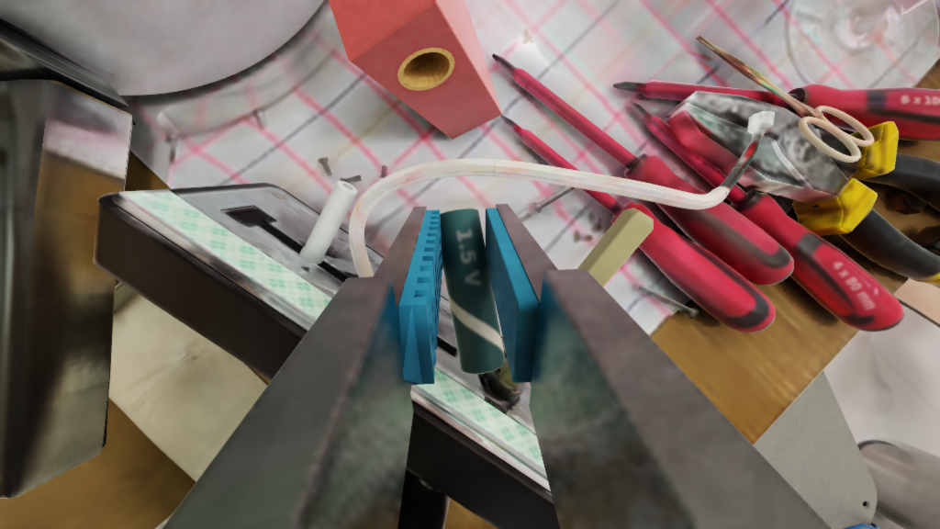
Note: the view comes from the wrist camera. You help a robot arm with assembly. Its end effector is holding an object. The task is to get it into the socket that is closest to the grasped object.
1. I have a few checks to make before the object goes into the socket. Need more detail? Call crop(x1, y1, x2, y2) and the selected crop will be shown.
crop(170, 0, 680, 510)
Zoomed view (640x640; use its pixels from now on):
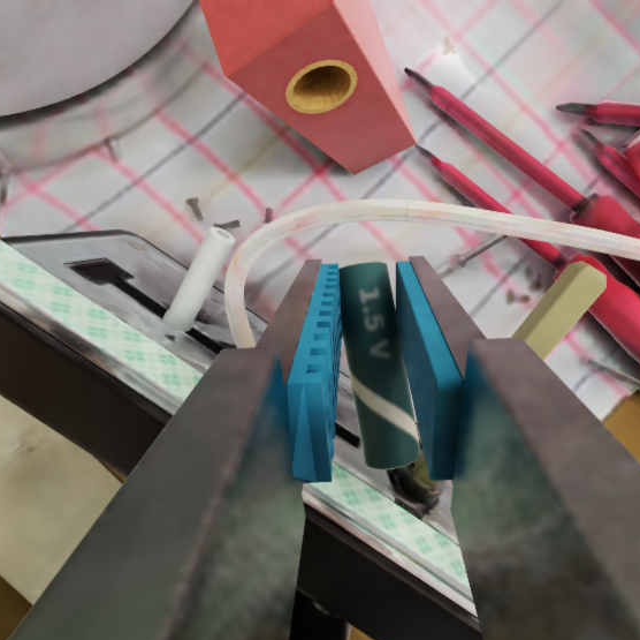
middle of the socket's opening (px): x=322, y=89
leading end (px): x=359, y=268
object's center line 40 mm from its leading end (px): x=388, y=432
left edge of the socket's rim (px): x=293, y=99
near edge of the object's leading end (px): x=356, y=262
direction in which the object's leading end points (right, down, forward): [-0.18, -0.98, 0.01]
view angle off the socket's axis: 57 degrees

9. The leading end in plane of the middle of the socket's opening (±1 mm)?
no
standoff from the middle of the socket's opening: 44.5 mm

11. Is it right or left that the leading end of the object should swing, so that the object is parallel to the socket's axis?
left

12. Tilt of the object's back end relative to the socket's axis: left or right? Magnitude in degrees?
left, 8 degrees

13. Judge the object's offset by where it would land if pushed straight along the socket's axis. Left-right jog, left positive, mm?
-4.9 mm

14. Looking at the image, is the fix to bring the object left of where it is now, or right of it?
The fix is to bring it right.

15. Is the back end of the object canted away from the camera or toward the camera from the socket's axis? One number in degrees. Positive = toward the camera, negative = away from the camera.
1

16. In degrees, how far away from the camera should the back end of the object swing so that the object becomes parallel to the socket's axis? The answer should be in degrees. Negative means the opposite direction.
1

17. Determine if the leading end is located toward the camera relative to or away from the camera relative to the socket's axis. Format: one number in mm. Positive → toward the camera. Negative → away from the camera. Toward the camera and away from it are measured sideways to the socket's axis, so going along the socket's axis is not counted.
2.0

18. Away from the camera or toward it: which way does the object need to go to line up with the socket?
away
